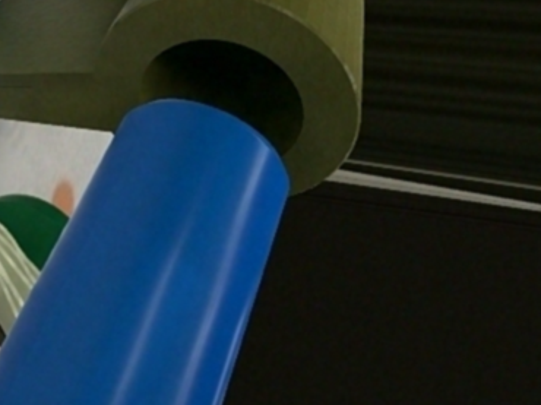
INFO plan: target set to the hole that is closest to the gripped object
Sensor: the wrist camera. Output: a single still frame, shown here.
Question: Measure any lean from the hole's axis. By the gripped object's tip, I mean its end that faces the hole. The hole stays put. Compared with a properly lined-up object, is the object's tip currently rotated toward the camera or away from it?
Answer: The tip is rotated 16° toward the camera.

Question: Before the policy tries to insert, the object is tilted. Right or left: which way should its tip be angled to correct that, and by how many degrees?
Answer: Left, 5 degrees

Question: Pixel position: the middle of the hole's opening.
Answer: (218, 109)

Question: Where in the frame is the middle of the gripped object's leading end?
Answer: (206, 149)

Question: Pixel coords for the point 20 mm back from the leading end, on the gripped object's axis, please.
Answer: (168, 239)

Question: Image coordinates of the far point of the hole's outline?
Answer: (201, 164)

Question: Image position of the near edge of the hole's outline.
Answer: (239, 43)

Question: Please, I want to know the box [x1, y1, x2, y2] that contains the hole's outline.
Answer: [139, 39, 303, 169]

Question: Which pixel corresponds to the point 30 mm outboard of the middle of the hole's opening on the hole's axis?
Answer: (184, 217)

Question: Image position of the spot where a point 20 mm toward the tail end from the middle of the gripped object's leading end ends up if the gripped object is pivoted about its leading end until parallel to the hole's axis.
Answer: (181, 228)

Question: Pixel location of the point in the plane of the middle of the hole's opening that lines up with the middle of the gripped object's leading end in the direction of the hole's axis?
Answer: (218, 110)
